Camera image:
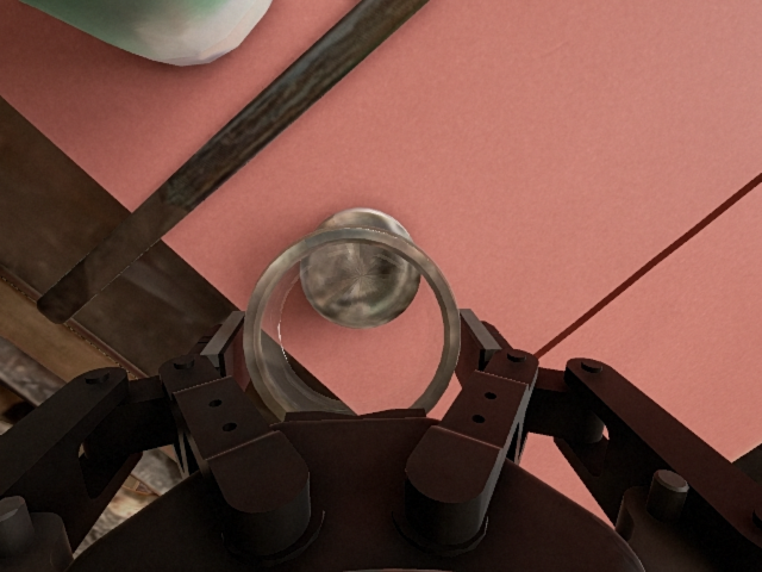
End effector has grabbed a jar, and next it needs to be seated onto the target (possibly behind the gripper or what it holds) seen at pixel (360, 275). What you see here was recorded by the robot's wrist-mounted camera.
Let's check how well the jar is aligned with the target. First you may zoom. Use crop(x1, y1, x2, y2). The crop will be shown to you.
crop(170, 200, 490, 520)
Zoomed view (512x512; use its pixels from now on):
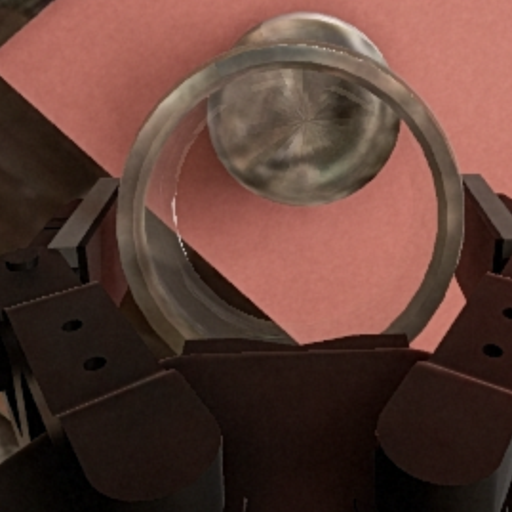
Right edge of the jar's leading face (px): [418, 202]

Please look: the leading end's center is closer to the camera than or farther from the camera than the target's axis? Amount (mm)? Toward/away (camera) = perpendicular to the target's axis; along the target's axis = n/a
Farther, 11.3 mm
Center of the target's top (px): [304, 120]
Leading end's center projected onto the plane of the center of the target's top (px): [296, 151]
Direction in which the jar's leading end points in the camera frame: [-0.06, 0.06, 1.00]

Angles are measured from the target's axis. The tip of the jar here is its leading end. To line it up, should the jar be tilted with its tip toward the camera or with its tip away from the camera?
Tilt it 21° with its tip toward the camera.

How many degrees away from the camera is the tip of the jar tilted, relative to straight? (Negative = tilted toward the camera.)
21°
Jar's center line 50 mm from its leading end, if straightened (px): [293, 298]
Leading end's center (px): [295, 203]
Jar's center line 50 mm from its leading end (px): [293, 212]
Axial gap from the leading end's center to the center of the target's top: 45.8 mm
